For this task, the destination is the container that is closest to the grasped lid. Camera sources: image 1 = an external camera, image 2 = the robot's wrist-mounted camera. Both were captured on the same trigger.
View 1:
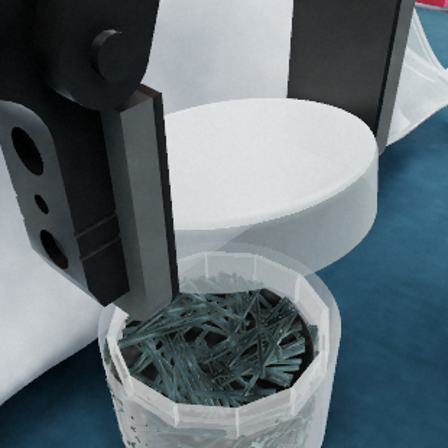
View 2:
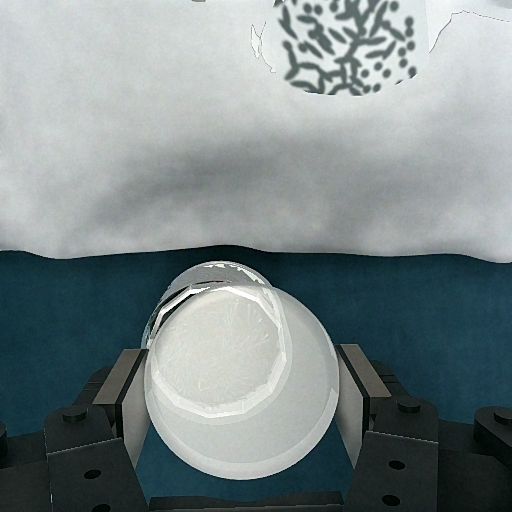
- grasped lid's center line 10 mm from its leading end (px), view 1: (229, 162)
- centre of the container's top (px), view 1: (219, 322)
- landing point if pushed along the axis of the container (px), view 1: (237, 295)
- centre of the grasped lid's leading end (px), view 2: (242, 372)
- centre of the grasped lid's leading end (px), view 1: (236, 209)
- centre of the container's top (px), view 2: (217, 353)
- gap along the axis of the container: 23 mm
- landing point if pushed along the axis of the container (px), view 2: (242, 345)
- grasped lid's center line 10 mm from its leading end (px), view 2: (242, 381)
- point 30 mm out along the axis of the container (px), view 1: (215, 207)
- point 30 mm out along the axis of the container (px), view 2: (212, 391)
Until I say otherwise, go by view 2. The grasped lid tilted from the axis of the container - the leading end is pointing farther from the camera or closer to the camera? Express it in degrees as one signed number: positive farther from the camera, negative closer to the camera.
10
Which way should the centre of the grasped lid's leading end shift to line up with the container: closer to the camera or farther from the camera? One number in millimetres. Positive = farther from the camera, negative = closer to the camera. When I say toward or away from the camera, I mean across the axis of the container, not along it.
3
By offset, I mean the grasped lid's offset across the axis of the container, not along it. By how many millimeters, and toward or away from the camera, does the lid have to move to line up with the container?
3 mm away from the camera.
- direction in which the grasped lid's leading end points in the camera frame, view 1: [0.13, 0.77, 0.62]
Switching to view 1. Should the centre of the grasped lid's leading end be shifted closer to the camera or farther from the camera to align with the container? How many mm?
closer, 8 mm
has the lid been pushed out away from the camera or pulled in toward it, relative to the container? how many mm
pushed out away from the camera, 8 mm
